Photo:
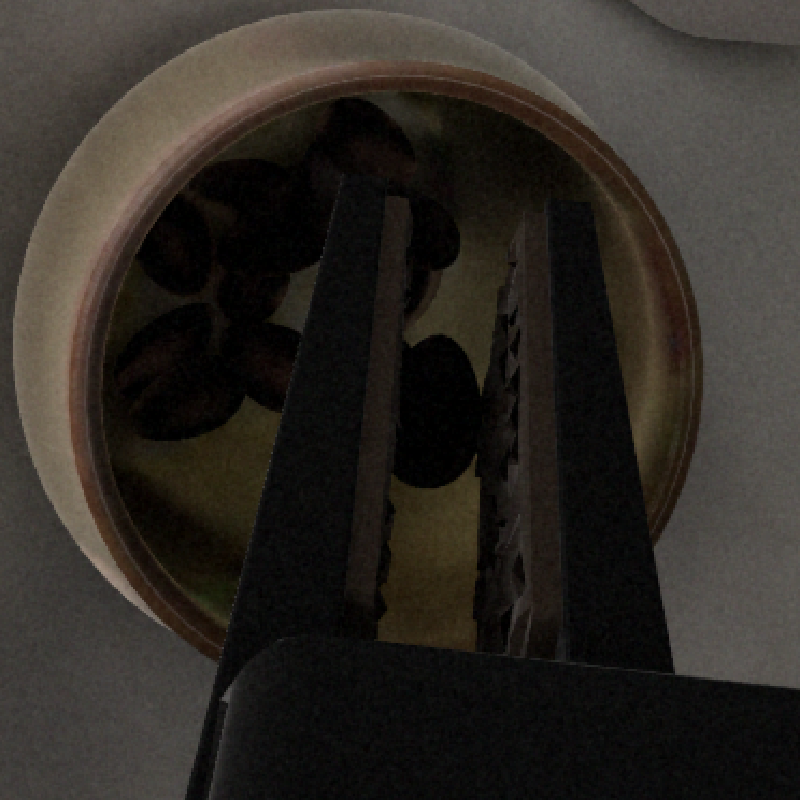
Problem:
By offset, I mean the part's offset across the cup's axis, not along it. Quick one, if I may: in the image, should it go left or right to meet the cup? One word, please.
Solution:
left
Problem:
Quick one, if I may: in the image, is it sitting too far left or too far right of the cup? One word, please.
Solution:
right
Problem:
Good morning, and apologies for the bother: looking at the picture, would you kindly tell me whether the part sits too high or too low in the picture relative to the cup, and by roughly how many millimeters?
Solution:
Too low, by 2 mm
